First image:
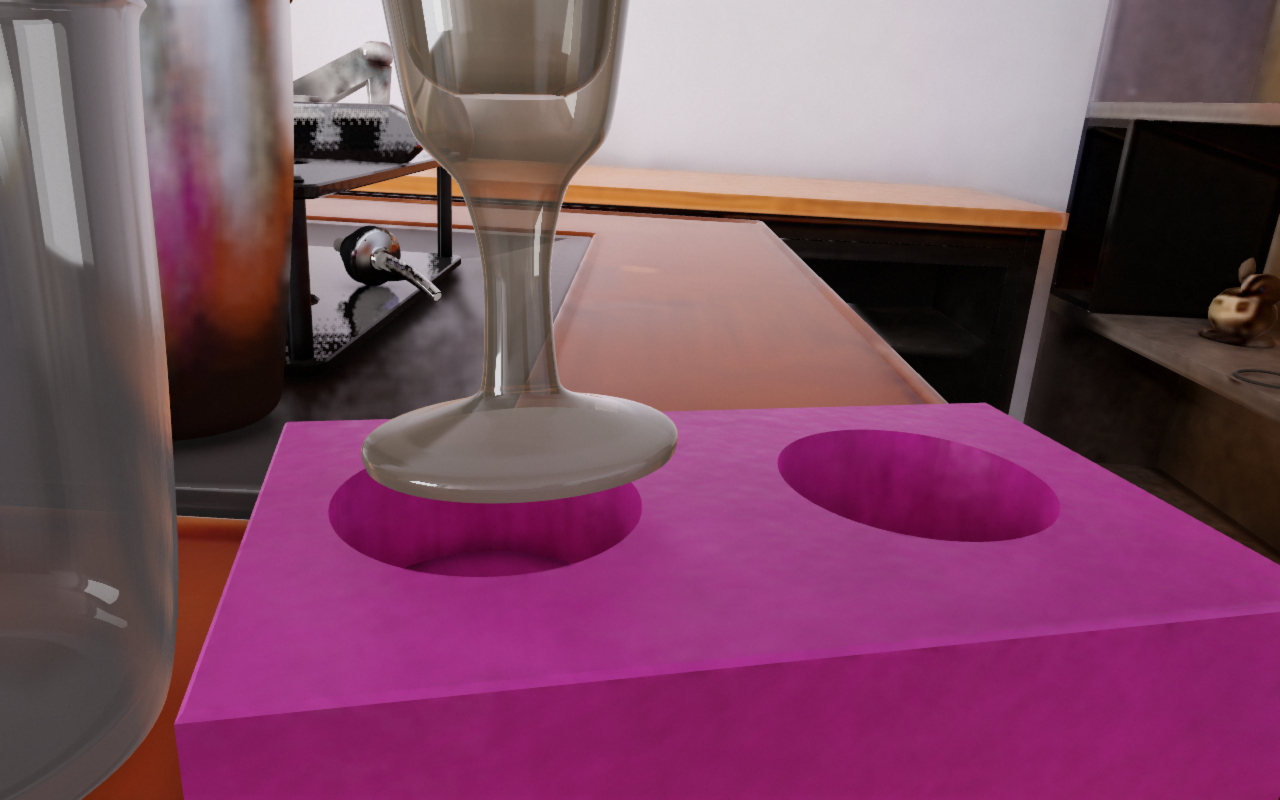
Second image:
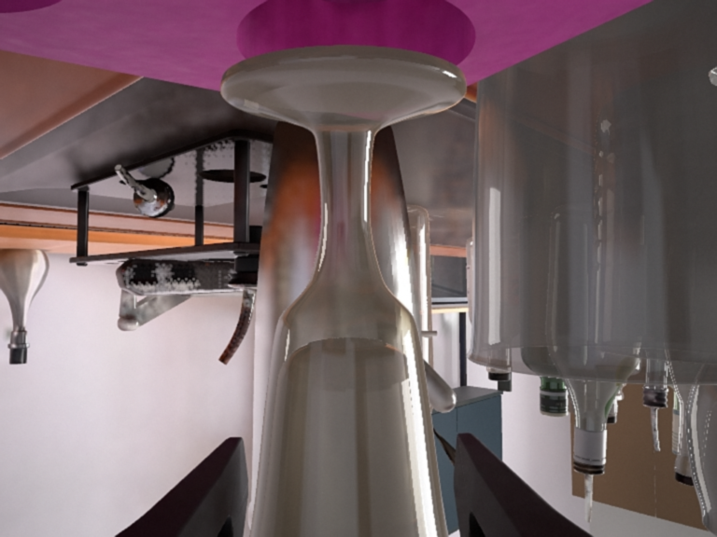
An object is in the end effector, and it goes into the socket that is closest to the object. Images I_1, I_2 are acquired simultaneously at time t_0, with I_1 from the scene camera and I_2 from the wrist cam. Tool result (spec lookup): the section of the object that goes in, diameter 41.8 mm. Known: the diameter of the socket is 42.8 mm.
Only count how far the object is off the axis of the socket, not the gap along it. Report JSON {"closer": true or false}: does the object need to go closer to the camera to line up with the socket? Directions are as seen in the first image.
{"closer": false}
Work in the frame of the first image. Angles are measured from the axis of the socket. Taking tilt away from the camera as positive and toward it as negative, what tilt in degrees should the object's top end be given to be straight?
-4°
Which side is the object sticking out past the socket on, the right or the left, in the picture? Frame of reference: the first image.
right
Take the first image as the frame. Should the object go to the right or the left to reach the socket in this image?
The left
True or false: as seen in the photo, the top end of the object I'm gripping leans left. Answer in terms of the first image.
True
